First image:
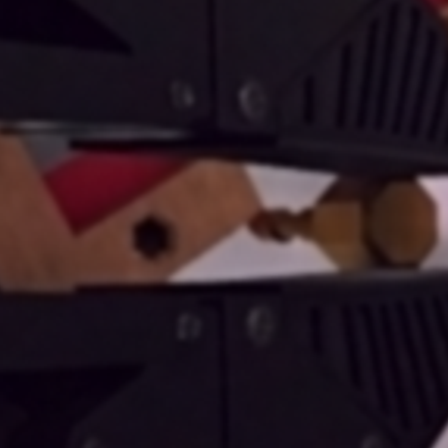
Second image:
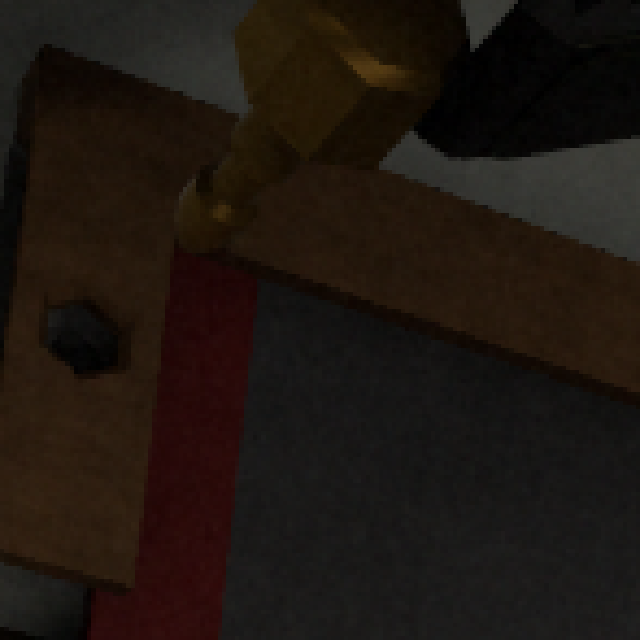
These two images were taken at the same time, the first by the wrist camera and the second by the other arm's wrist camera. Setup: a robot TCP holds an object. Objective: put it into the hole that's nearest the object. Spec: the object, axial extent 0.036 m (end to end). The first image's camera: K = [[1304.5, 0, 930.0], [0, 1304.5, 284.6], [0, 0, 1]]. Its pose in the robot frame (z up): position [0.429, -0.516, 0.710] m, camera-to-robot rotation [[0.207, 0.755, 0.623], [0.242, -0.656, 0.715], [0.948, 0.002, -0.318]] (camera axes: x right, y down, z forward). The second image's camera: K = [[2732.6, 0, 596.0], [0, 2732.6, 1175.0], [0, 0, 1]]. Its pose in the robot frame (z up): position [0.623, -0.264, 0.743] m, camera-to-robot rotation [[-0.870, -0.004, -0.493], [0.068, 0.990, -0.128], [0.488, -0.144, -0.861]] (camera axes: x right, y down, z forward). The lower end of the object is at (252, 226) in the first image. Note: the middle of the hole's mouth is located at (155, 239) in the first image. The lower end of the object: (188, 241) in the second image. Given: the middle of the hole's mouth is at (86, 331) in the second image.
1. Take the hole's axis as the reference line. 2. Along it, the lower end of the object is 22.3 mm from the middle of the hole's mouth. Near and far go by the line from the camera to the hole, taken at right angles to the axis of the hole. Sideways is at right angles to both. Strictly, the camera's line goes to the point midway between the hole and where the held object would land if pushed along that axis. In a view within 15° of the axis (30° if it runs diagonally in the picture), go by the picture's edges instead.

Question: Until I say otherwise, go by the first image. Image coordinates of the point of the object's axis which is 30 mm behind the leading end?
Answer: (377, 223)

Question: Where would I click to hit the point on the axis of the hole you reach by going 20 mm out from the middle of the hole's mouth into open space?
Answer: (244, 237)

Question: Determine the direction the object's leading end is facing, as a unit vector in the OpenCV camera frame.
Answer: [-0.89, 0.00, 0.45]

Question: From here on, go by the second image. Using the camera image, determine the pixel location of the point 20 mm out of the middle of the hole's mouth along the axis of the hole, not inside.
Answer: (159, 238)

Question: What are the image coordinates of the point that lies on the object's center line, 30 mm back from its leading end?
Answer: (352, 44)

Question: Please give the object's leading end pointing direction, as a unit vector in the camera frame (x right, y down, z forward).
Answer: [-0.56, 0.25, 0.79]

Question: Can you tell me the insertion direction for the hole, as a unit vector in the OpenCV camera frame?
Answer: [-0.49, 0.14, 0.86]

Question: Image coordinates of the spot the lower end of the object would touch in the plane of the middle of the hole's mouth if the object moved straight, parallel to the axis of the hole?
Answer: (104, 343)

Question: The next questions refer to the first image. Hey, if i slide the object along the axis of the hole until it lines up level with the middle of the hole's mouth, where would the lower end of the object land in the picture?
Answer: (153, 227)

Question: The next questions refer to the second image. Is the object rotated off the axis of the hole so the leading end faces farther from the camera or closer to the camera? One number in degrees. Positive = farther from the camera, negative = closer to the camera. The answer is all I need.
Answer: -8

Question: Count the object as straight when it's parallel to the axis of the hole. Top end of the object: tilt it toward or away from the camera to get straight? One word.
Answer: toward

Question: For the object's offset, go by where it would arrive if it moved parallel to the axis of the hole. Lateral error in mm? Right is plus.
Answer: 2.0 mm

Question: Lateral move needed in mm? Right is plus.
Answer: -2.0 mm

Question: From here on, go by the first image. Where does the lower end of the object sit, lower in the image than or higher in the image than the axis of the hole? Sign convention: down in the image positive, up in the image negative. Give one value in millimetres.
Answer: -2.0

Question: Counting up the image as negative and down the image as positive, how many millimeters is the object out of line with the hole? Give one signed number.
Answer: -2.0 mm
